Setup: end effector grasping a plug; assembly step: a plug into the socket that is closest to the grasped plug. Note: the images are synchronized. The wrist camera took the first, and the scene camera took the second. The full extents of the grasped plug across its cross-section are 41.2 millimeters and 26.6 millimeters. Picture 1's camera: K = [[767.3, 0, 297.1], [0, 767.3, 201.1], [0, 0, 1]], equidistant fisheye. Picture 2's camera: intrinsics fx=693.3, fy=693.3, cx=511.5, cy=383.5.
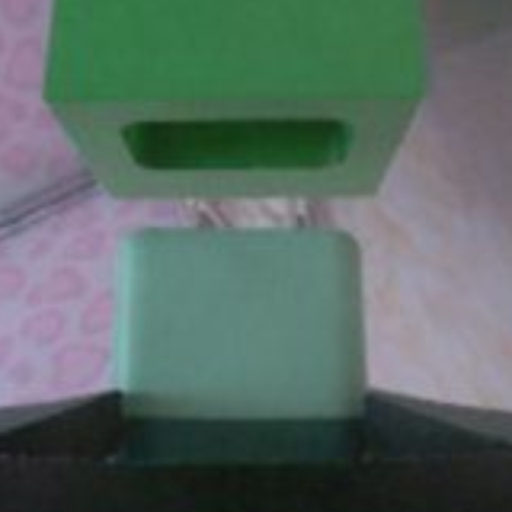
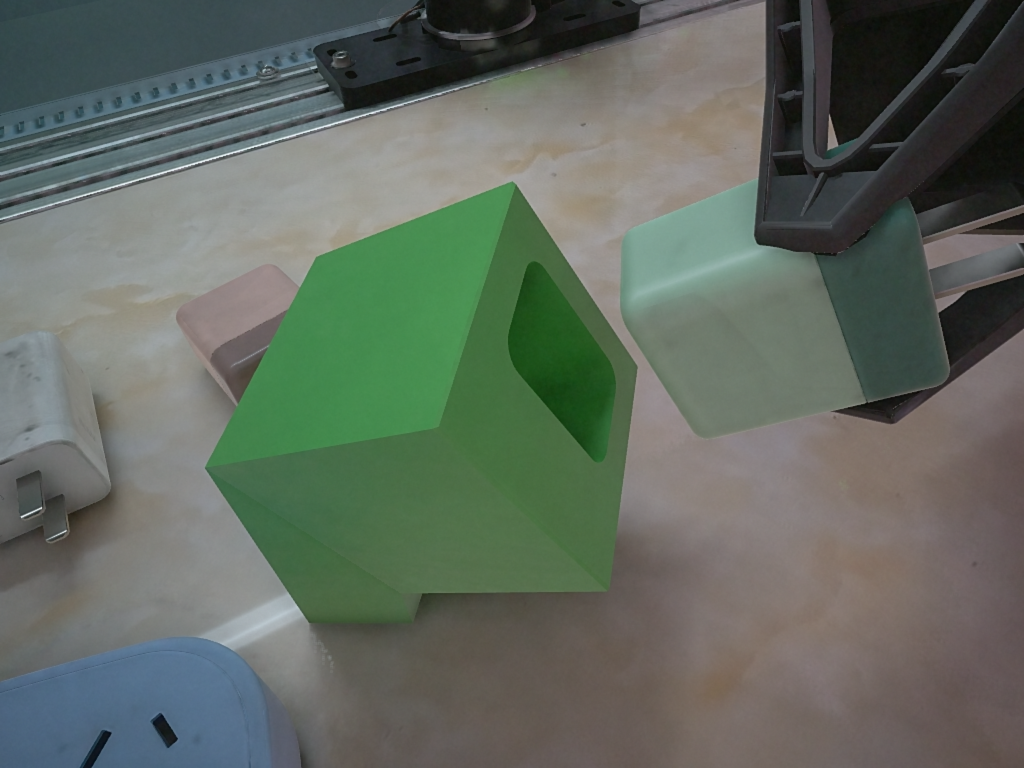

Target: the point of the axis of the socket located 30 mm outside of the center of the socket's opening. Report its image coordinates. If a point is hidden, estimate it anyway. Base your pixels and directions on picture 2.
(709,336)
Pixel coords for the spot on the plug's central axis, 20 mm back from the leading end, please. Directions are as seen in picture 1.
(239,359)
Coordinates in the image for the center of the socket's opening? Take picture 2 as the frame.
(568,365)
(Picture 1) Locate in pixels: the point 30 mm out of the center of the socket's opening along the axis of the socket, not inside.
(239,306)
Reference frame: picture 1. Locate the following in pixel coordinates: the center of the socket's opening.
(238,146)
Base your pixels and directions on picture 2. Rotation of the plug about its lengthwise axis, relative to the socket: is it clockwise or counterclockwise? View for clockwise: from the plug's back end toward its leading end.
clockwise
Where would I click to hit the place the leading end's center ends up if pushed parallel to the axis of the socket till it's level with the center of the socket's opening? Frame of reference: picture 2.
(570,359)
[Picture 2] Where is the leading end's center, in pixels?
(659,341)
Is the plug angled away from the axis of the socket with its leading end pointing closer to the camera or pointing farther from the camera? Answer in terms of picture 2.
closer
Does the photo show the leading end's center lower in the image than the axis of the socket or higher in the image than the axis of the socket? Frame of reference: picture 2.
higher
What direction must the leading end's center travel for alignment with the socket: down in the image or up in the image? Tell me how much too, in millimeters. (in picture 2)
1.1 mm down
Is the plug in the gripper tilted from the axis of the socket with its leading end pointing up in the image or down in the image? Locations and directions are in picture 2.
down
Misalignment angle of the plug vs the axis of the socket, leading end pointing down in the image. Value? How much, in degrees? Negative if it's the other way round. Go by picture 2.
5
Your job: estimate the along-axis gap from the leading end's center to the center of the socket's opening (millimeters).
19.9
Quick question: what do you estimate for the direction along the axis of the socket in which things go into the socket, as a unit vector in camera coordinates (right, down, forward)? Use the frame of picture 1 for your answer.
[-0.02, -0.96, 0.27]
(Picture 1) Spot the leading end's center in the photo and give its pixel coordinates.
(239,248)
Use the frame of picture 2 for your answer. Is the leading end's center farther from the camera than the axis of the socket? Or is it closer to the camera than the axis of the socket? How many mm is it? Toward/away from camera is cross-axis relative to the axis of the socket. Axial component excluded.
1.2 mm farther
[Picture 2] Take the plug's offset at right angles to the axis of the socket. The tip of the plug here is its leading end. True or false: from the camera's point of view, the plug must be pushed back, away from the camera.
False
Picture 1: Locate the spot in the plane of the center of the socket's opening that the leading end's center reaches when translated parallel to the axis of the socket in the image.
(239,143)
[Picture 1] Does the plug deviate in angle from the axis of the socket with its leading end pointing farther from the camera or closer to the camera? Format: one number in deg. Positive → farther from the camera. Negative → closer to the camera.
7
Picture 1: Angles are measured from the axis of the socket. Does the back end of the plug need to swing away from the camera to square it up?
Yes
